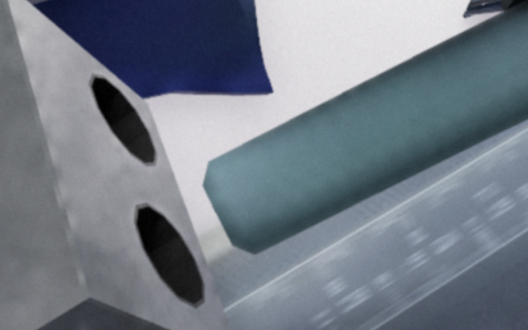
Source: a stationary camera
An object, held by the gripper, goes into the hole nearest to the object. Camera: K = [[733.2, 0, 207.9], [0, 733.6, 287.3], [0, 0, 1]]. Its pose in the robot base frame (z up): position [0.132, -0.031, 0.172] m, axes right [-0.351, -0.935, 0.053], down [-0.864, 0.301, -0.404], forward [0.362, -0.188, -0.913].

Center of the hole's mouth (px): [170, 254]
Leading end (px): [217, 215]
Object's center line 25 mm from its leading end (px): [350, 149]
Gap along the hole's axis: 12.0 mm
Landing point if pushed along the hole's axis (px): [161, 250]
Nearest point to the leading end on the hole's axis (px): [225, 221]

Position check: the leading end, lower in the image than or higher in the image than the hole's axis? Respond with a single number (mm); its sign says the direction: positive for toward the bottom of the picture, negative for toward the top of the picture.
-1.6

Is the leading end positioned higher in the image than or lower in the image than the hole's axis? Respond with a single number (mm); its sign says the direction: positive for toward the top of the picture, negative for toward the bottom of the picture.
1.6

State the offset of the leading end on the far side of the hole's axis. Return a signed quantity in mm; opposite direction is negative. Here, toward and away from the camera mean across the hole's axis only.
-3.0

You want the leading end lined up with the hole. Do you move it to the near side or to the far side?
Far side

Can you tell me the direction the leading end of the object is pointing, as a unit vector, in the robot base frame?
[-0.04, 0.96, -0.29]

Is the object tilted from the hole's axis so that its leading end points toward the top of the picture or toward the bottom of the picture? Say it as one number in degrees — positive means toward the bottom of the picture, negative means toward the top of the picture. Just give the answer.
-5.0

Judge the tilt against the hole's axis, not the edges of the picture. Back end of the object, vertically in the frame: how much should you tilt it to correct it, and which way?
5.0°, up

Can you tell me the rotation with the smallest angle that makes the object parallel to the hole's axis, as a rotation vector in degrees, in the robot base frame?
[-16, -1, -2]

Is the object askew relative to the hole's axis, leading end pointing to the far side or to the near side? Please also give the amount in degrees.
14.9° to the near side

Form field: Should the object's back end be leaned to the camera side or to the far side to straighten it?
The back end should be leaned 14.9° to the camera side.

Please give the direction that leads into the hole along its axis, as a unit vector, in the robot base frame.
[0.00, 0.84, -0.53]
